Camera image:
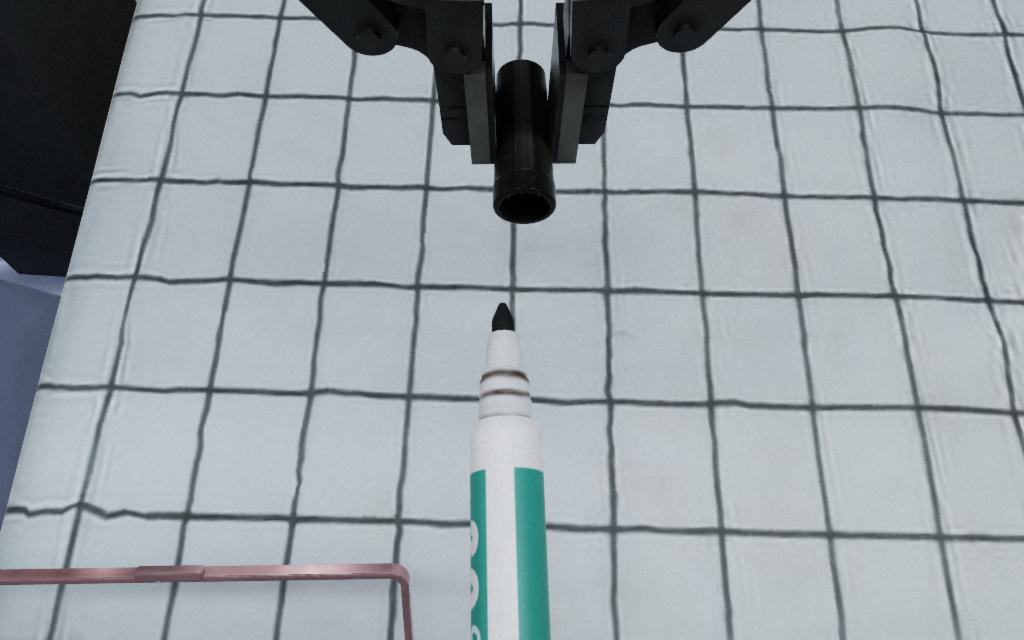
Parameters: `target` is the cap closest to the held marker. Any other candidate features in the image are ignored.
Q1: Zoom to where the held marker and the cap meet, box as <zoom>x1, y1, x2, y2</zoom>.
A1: <zoom>320, 100, 680, 460</zoom>
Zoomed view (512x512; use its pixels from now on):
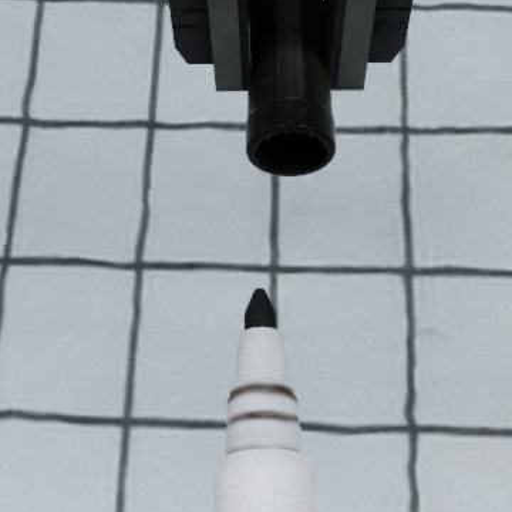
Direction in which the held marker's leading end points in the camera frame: [-0.03, -0.93, 0.37]
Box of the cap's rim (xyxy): [255, 132, 326, 173]
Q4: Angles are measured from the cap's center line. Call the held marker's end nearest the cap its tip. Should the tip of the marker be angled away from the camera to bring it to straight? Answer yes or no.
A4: yes
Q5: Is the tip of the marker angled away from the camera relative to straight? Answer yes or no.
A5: no
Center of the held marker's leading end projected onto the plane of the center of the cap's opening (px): (257, 147)
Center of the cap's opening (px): (291, 153)
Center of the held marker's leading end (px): (259, 289)
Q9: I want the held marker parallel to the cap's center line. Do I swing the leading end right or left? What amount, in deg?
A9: 1° right
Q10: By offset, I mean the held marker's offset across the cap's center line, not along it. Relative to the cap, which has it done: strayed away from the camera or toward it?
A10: toward
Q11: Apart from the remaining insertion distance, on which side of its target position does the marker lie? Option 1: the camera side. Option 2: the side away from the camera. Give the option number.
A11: 1
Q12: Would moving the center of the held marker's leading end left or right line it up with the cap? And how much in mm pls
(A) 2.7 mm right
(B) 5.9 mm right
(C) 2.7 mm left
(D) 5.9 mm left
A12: B
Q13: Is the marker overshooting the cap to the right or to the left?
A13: left
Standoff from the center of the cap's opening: 28.2 mm
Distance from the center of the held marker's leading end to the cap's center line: 6.2 mm
